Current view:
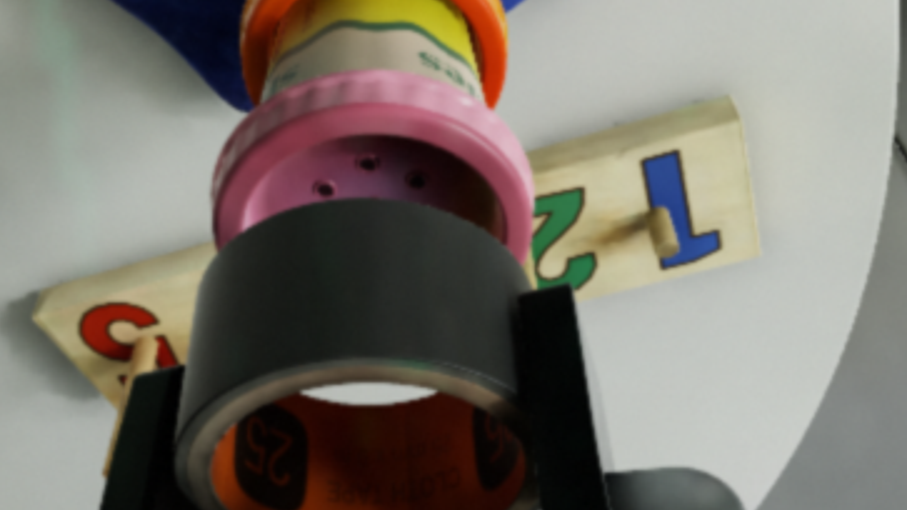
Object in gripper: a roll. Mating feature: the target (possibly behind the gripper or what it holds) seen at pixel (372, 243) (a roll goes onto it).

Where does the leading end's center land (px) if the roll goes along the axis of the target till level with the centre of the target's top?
(370, 225)

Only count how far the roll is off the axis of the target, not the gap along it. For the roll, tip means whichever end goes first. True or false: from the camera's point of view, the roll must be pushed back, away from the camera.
True

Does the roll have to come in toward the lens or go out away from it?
out

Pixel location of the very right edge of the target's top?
(531, 246)

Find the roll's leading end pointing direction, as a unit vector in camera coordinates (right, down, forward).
[-0.05, -0.72, 0.69]

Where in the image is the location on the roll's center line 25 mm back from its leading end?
(368, 475)

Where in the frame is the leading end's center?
(368, 321)

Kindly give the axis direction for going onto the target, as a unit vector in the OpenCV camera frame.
[-0.04, -0.70, 0.71]

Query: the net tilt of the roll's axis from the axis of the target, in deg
2°
